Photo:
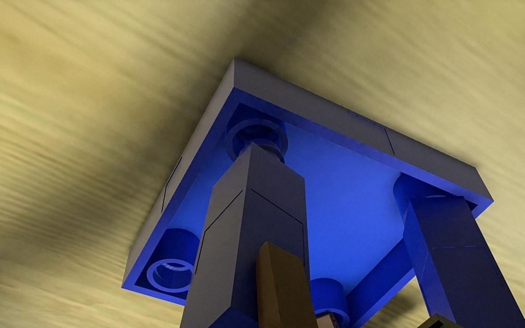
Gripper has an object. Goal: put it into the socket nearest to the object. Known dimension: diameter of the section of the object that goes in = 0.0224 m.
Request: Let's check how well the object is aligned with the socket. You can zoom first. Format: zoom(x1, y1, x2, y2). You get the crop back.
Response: zoom(150, 20, 420, 290)
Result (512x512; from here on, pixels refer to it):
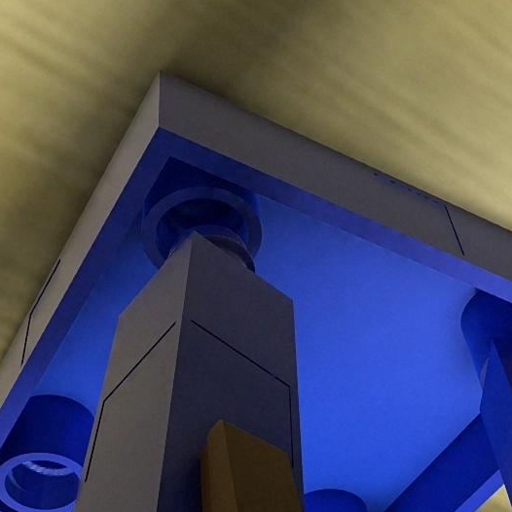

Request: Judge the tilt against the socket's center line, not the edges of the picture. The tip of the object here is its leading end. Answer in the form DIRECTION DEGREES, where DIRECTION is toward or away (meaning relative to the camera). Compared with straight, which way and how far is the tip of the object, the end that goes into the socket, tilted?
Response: away 9.3

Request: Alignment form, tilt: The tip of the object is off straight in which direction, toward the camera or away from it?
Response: The tip is off straight by 9.3° away from the camera.

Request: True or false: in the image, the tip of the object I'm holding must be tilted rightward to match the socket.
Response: False

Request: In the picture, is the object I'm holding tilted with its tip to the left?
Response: No

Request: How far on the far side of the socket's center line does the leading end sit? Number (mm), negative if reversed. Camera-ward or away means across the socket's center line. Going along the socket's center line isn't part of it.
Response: 2.4

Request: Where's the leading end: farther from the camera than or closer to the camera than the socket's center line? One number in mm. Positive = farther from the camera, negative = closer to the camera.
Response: 2.4

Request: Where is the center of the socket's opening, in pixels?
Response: (201, 236)

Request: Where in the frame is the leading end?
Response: (209, 258)

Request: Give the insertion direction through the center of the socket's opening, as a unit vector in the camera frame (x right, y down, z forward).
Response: [-0.03, -0.62, 0.79]

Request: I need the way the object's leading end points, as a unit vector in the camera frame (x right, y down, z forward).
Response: [0.04, -0.49, 0.87]

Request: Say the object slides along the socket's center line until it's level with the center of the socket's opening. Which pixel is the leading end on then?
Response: (208, 243)
